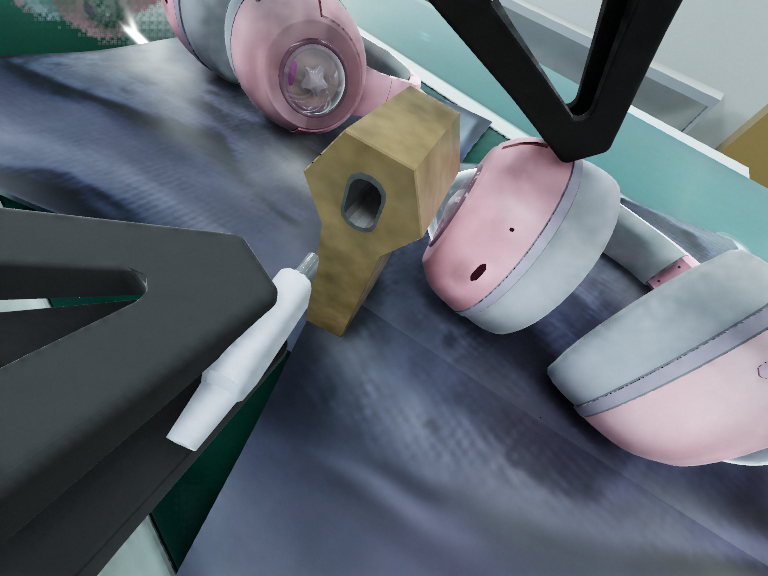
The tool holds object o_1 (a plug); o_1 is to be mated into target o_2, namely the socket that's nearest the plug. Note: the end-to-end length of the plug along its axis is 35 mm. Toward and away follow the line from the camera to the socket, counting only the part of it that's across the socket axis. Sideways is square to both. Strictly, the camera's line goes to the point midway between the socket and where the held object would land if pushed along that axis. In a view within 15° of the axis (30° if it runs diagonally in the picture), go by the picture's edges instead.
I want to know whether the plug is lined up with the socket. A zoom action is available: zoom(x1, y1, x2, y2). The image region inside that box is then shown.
zoom(60, 70, 530, 540)
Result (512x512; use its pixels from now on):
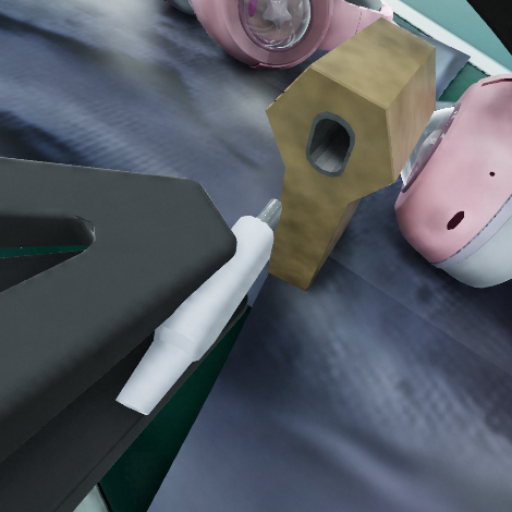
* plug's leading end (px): [274, 214]
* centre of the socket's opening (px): [329, 147]
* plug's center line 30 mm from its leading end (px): [159, 369]
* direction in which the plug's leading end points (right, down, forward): [0.31, -0.69, 0.66]
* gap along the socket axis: 28.3 mm
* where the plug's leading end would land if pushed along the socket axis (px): [338, 142]
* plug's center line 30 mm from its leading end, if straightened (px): [143, 362]
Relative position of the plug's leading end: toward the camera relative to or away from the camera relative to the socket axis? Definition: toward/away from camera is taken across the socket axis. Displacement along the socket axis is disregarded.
toward
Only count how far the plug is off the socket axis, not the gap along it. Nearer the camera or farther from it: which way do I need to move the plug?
Farther from it.
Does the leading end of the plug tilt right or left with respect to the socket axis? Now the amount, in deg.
left, 4 degrees
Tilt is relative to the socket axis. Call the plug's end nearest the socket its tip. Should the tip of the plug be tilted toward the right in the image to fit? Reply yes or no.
yes
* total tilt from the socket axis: 5 degrees
